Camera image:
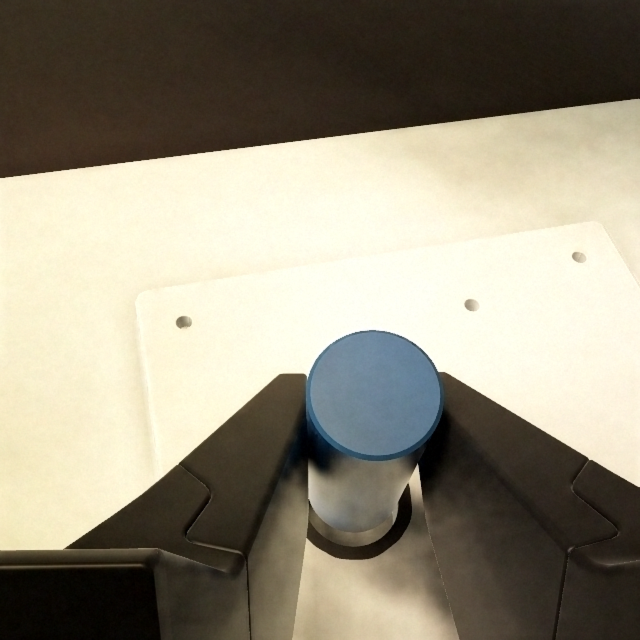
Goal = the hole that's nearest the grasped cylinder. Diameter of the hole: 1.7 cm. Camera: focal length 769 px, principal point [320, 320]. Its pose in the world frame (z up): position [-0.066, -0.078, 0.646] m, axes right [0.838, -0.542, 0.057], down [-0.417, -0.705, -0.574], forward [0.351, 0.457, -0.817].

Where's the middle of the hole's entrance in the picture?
[351, 499]
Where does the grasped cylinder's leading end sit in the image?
[353, 485]
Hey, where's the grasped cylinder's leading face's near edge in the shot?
[342, 531]
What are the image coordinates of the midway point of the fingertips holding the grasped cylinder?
[350, 407]
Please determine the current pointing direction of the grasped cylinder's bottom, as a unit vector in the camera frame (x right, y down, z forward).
[-0.01, 0.42, 0.91]
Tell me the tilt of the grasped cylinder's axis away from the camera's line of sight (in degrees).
13
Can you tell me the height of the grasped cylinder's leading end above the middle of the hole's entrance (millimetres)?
6.5
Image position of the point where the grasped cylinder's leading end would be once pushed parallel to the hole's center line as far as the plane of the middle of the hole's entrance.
[349, 500]
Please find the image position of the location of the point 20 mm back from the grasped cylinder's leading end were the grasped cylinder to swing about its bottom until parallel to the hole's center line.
[365, 433]
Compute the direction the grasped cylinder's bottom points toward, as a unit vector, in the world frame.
[0.13, 0.13, -0.98]
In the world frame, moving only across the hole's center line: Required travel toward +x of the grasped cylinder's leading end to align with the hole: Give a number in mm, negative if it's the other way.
0.3
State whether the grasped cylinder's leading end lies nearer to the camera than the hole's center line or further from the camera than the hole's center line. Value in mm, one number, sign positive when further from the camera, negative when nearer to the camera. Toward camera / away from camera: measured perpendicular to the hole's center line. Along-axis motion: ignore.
-0.1
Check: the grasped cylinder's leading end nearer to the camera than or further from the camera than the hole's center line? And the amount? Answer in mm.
0.1 mm nearer
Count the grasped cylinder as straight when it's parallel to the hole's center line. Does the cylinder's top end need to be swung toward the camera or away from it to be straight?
The top end needs to be swung away from the camera.
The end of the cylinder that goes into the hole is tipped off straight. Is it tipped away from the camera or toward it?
away
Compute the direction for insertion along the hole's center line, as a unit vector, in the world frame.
[0.00, 0.00, -1.00]
